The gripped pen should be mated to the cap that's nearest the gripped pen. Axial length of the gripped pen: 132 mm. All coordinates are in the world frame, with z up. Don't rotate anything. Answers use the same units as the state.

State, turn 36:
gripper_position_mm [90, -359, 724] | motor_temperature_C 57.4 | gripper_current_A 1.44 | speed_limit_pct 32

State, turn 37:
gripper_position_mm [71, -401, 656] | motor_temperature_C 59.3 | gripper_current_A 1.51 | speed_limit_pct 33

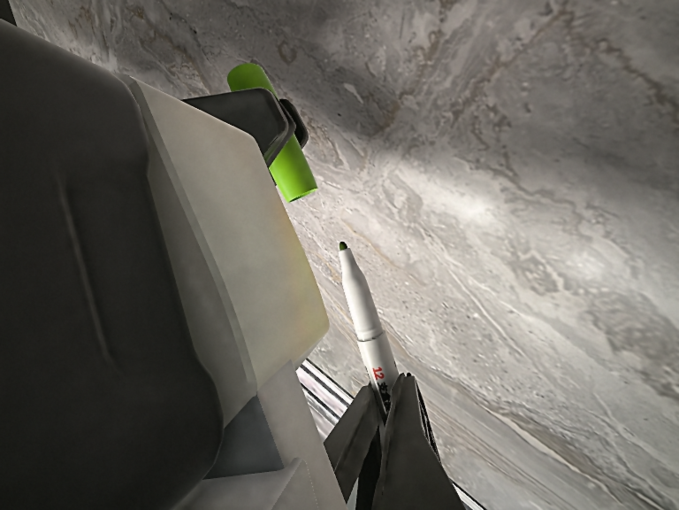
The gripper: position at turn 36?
[90, -359, 724]
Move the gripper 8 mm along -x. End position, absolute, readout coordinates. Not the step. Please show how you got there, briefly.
Now at [71, -401, 656]
Move by [-8, 0, 0]
x: 71 - 8 = 63
y: -401 + 0 = -401
z: 656 + 0 = 656
=> [63, -401, 656]
